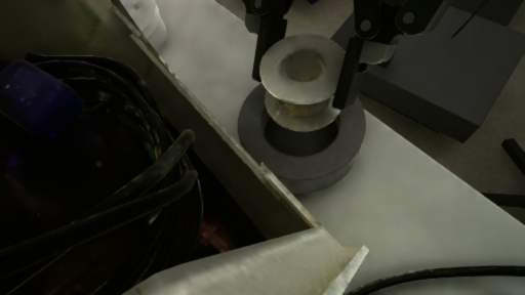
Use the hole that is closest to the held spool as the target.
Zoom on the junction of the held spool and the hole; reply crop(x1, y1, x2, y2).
crop(220, 20, 380, 180)
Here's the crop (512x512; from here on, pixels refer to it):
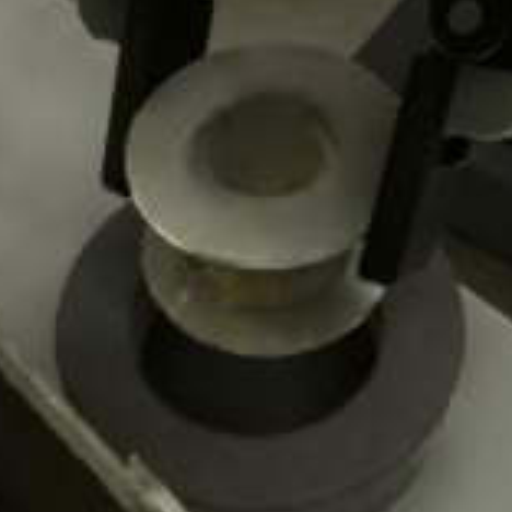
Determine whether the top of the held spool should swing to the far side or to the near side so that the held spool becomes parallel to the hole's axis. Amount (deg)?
2° to the near side
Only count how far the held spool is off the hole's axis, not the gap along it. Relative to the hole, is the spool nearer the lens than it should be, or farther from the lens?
Farther
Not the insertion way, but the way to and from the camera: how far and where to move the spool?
14 mm closer to the camera
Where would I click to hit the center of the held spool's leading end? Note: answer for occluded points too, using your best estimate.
(266, 249)
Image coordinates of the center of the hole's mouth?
(254, 319)
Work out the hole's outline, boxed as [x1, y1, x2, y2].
[128, 214, 385, 435]
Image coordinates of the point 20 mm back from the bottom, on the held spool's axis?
(266, 186)
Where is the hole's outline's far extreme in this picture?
(252, 214)
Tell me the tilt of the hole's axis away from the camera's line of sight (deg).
30
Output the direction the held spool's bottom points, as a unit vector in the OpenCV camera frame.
[0.11, 0.46, 0.88]
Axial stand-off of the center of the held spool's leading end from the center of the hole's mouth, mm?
5 mm
